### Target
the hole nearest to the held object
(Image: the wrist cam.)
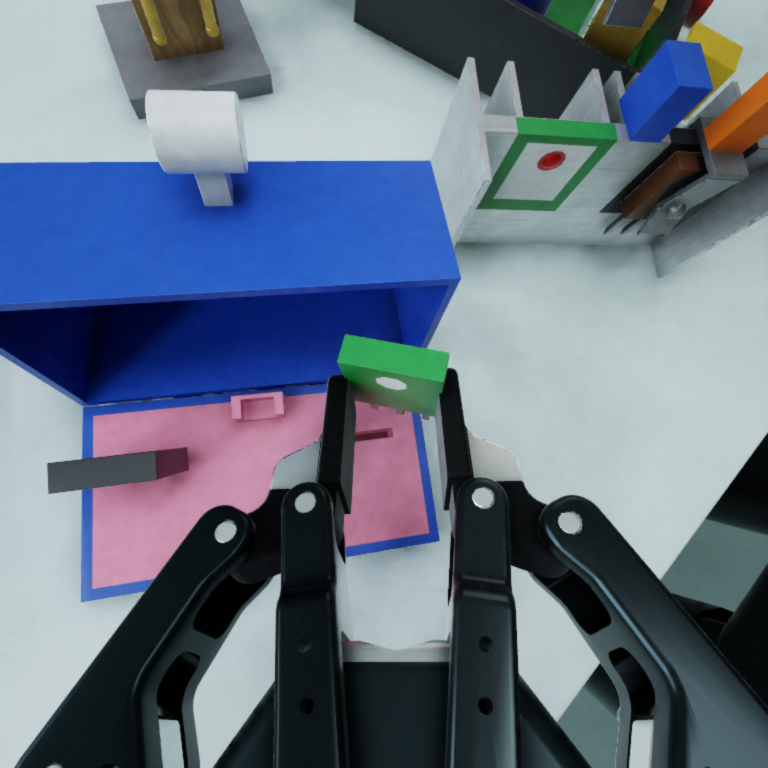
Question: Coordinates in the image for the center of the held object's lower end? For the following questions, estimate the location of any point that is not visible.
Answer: [401, 413]
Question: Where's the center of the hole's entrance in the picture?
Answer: [364, 435]
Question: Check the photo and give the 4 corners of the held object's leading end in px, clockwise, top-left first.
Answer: [375, 405], [428, 416], [427, 421], [373, 410]
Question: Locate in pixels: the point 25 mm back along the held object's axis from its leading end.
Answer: [398, 392]
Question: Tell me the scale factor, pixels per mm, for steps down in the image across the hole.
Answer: 2.3
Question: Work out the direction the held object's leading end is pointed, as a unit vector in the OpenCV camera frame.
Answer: [0.08, 0.35, 0.93]
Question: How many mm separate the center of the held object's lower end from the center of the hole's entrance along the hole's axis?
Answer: Hard to tell from nearly end-on: about 3 to 22 mm. A look from the side would help.
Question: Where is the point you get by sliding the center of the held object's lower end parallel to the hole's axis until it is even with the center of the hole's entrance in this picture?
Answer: [392, 420]
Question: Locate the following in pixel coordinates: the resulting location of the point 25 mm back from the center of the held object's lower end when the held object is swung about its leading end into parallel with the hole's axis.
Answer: [415, 402]
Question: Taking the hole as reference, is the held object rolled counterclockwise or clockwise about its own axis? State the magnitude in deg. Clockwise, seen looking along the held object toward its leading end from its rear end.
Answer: 21 degrees clockwise
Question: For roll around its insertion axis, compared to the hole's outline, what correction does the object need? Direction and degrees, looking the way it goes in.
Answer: Counterclockwise 21°
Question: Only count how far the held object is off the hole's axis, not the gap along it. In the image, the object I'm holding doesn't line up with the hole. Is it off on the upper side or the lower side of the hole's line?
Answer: upper
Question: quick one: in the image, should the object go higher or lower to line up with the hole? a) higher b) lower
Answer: b
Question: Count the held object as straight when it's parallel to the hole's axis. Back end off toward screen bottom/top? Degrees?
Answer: Toward screen top, 8°
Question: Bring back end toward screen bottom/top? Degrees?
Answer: Toward screen bottom, 8°
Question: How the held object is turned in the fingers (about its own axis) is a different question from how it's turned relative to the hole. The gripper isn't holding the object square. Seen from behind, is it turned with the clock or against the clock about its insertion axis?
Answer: It's turned with the clock.
